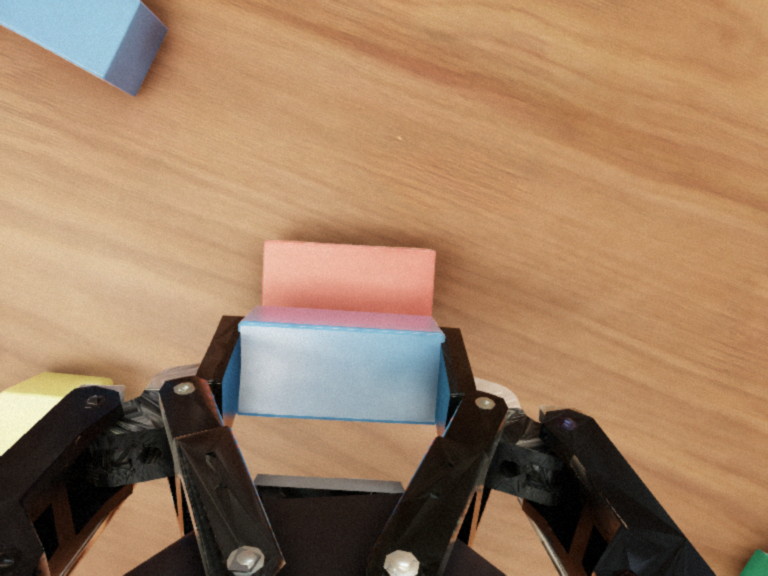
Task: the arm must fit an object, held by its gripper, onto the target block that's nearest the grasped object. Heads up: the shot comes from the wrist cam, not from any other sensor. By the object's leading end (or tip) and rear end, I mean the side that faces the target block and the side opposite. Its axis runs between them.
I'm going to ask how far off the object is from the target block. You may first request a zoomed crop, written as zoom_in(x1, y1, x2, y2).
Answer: zoom_in(200, 200, 500, 500)
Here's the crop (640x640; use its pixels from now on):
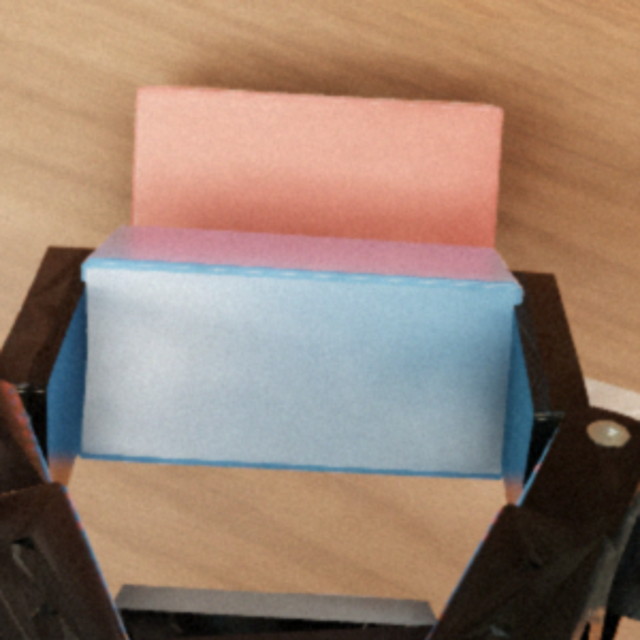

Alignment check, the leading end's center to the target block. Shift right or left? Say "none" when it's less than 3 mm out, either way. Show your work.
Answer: Leading end at (303, 323), target block at (314, 185)
Gap along the axis ≈ 10.3 mm
Pushed straight on, it lands at (305, 311)
Its miss has a component of 9.9 px left
Scale that way ≈ 6.11 px/mm
Offset = 9.9 / 6.11 = 1.6 mm
Answer: none

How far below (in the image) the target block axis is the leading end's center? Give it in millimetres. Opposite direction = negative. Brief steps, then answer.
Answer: Leading end at (303, 323), target block at (314, 185)
Gap along the axis ≈ 10.3 mm
Pushed straight on, it lands at (305, 311)
Its miss has a component of 125.4 px toward the bottom of the picture
Scale that way ≈ 6.05 px/mm
Offset = 125.4 / 6.05 = 20.7 mm
Answer: 20.7
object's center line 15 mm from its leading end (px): (301, 346)
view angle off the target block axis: 6°
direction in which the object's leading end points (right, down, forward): [-0.05, -0.12, 0.99]
